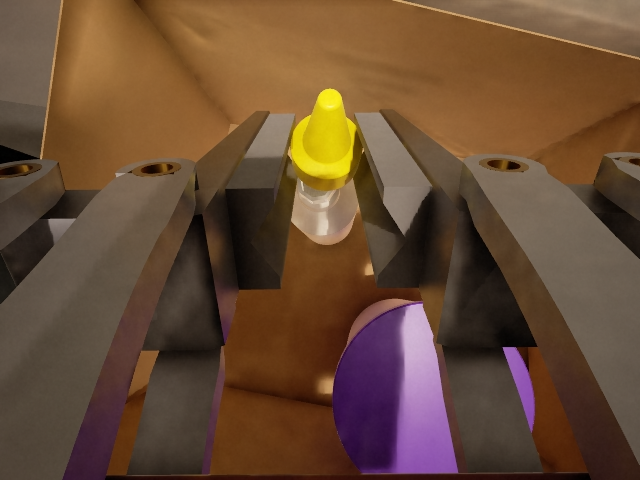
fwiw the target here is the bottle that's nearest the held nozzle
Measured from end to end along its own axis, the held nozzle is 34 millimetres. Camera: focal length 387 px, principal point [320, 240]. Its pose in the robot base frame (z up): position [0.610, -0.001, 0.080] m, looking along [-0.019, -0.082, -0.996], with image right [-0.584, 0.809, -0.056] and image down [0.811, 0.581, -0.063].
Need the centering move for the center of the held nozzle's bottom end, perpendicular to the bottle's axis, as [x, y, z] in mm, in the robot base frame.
[2.5, -4.1, 0.0]

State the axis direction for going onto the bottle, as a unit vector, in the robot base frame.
[0.00, 0.00, -1.00]

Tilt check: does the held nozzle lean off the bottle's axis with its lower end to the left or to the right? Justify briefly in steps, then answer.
Lower end at [325, 160]
30 mm back along its center line: [329, 107]
If it were straight, that would be at [319, 124]
The difference has a component of 9.3 px to the right
At about 4.44 px/mm, that's 9.3 / 4.44 = 2.1 mm
Its rear end leans asin(2.1 / 30) = 4° that way, so its lower end points to the left
So: Left

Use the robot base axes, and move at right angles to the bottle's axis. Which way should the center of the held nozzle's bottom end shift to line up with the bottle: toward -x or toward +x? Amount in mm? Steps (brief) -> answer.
Move to the right ≈ -4.8 mm, along [-0.59, 0.81, 0.00]
Move toward the bottom of the picture ≈ -0.3 mm, along [0.81, 0.59, 0.00]
x: -4.8 × -0.59 + -0.3 × 0.81 = 2.6 mm
So: +x, 2.6 mm

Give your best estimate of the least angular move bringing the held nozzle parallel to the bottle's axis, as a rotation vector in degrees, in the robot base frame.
[-1, 8, 0]

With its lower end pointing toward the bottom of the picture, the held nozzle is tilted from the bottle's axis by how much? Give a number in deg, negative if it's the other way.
7

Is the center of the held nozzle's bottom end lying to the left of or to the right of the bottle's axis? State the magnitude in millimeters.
Right, 4.8 mm

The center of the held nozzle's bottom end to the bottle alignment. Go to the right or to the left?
Left
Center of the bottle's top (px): [316, 181]
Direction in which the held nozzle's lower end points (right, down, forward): [-0.01, 0.19, 0.98]

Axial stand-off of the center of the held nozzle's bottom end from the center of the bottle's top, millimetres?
Hard to tell from nearly end-on: probably 20 to 36 mm. A look from the side would settle it.
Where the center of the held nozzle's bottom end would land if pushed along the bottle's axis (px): [328, 182]
